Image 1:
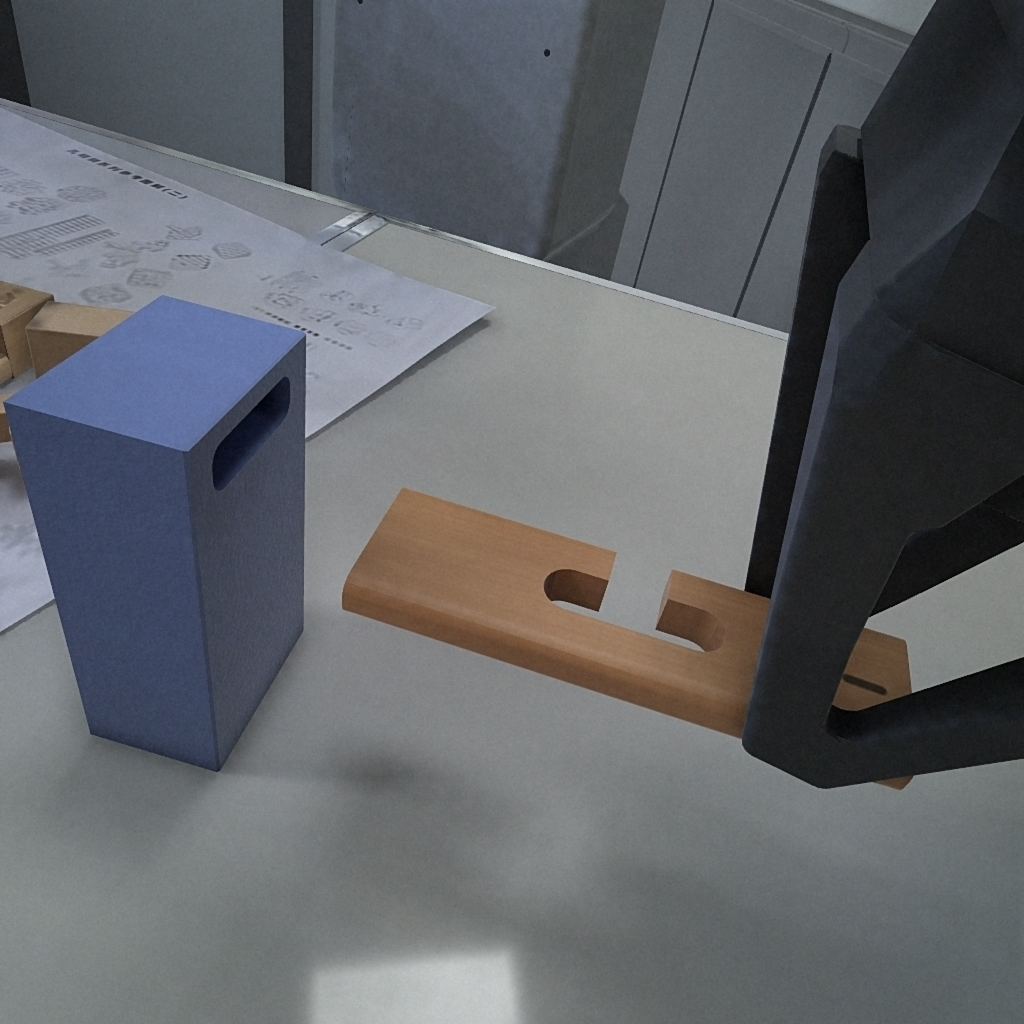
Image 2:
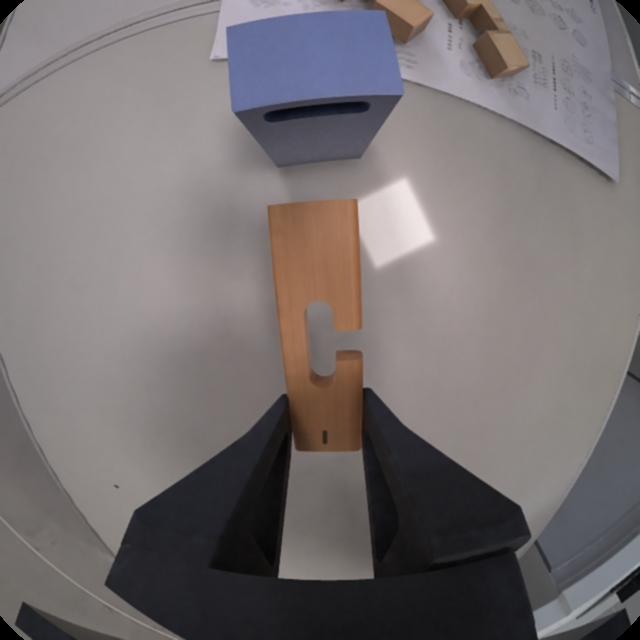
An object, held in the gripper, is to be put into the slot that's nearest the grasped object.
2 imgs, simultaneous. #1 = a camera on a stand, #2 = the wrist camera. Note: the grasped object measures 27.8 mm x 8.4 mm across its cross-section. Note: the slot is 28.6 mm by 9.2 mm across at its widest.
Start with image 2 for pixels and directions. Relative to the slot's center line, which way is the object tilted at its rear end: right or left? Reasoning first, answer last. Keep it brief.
Leading end at (312, 202)
50 mm back along its center line: (322, 352)
If it were straight, that would be at (330, 351)
The difference has a component of 8.1 px left
At about 2.9 px/mm, that's 8.1 / 2.9 = 2.8 mm
Its rear end leans asin(2.8 / 50) = 3° that way, so its leading end points right
Final answer: Left
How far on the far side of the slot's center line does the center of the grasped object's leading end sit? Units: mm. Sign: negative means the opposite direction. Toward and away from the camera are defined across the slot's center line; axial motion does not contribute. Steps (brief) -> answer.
Image 2: leading end at (312, 202), slot at (316, 110)
Image 1: leading end at (375, 545), slot at (254, 430)
Let g be the gap along the axis, d the offset away from image 2's camera, and s the offset to the right in image 2
s ≈ -4.7 mm
In image 2 it looks 27.9 mm out along the axis: 0.93 g + 0.37 d + 0.01 s = 27.9
In image 1 it looks 14.0 mm across the axis (down is positive): 0.79 d - 0.62 s = 14.0
Solving: g = 24.5 mm, d = 14.0 mm
Final answer: 14.0
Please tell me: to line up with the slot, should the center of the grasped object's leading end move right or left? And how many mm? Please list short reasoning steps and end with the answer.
Leading end at (312, 202), slot at (316, 110)
Gap along the axis ≈ 24.5 mm
Pushed straight in, it lands at (302, 128)
Its miss has a component of 16.4 px left
Scale that way ≈ 3.48 px/mm
Offset = 16.4 / 3.48 = 4.7 mm
Final answer: 4.7 mm right
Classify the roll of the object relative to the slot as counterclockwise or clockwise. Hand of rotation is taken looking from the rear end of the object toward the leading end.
Counterclockwise
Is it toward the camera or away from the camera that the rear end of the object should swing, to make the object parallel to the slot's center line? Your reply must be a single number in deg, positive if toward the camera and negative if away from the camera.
0
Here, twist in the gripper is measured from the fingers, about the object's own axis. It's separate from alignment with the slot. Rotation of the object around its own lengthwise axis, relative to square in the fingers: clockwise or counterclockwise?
Counterclockwise
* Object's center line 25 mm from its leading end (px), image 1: (510, 587)
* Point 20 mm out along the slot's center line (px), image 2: (326, 179)
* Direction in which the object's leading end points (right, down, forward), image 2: [-0.06, -0.95, -0.31]
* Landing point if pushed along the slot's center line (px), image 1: (245, 509)
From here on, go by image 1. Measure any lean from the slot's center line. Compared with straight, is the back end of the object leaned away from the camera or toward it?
Toward the camera
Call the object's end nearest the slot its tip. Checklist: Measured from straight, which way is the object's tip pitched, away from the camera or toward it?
The tip is pitched 3° away from the camera.
